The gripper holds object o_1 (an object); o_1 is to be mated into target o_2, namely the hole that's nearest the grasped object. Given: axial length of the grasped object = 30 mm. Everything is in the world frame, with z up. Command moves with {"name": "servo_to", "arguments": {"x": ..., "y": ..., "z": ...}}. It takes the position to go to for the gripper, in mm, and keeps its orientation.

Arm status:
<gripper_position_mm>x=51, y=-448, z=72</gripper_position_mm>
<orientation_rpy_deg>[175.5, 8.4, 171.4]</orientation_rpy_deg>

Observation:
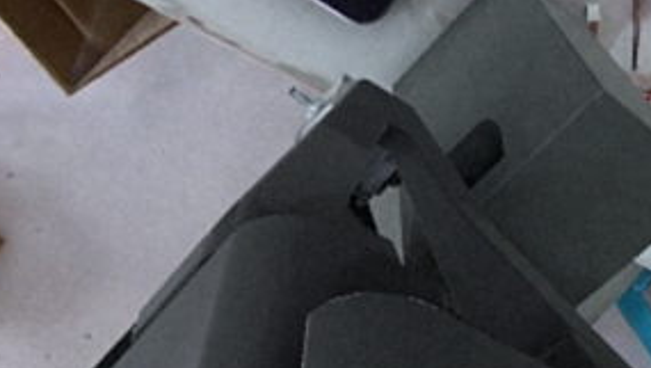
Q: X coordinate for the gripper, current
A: 51
